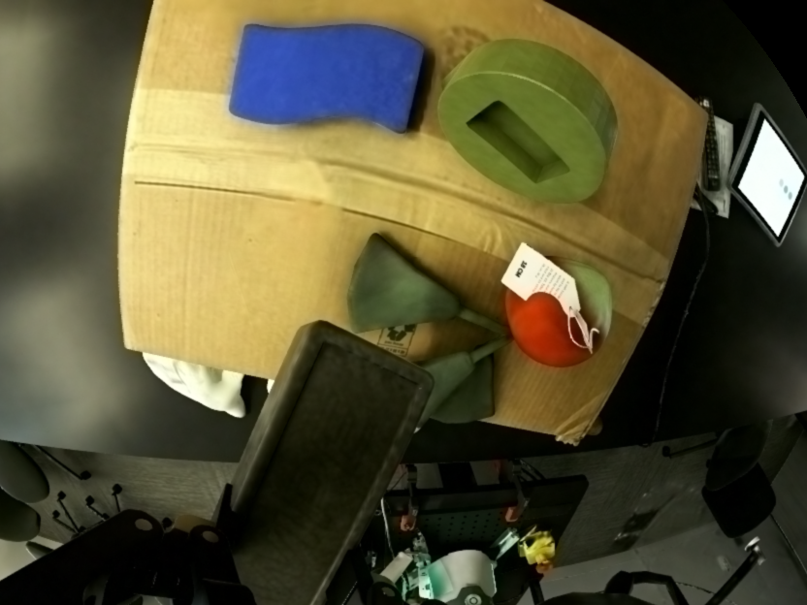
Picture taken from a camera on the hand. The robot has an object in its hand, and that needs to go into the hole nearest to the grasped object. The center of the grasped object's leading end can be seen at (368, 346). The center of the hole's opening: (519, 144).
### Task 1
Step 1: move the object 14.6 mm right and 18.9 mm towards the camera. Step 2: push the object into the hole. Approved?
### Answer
No. That move goes the wrong way. Swing the object's back end 7.3 degrees left and 4.9 degrees away from the camera, pivoting on its leading end. Move the object 14.6 mm right and 18.9 mm away from the camera. Then guide it straight in.

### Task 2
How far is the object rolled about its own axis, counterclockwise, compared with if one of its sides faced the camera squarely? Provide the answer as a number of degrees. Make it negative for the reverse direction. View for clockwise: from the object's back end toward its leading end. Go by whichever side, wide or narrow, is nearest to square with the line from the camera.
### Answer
-17.3

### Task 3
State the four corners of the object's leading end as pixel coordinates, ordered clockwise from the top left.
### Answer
(305, 321), (319, 316), (439, 374), (404, 369)

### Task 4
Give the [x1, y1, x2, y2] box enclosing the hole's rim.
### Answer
[464, 98, 574, 184]

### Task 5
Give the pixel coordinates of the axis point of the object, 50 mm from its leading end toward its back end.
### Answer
(314, 468)

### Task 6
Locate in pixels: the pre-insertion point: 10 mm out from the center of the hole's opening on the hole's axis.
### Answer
(512, 157)

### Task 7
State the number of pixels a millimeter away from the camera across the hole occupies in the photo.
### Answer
1.2

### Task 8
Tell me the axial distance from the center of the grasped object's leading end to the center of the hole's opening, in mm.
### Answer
127.9 mm

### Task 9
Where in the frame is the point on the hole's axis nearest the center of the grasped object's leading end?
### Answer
(400, 366)

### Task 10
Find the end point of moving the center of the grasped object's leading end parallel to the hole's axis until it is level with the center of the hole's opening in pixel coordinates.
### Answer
(502, 108)

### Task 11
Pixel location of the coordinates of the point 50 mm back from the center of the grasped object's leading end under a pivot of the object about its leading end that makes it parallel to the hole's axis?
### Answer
(302, 458)
